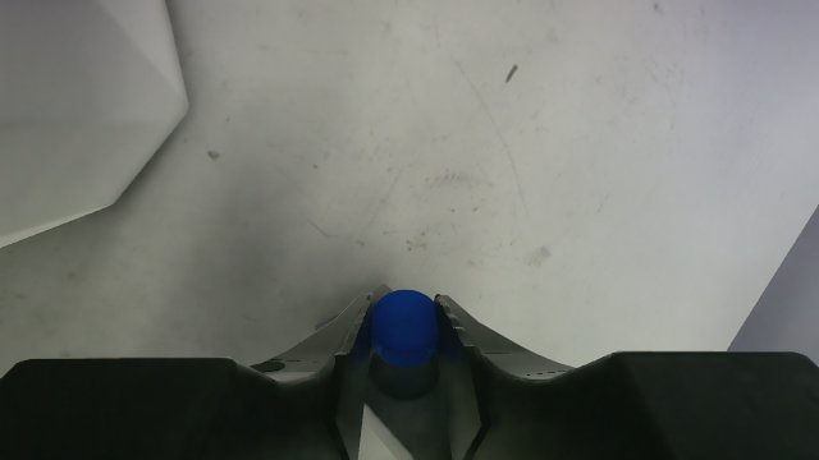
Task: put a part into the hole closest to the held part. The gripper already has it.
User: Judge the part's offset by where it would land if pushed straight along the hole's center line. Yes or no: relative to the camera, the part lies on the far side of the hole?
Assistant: Yes
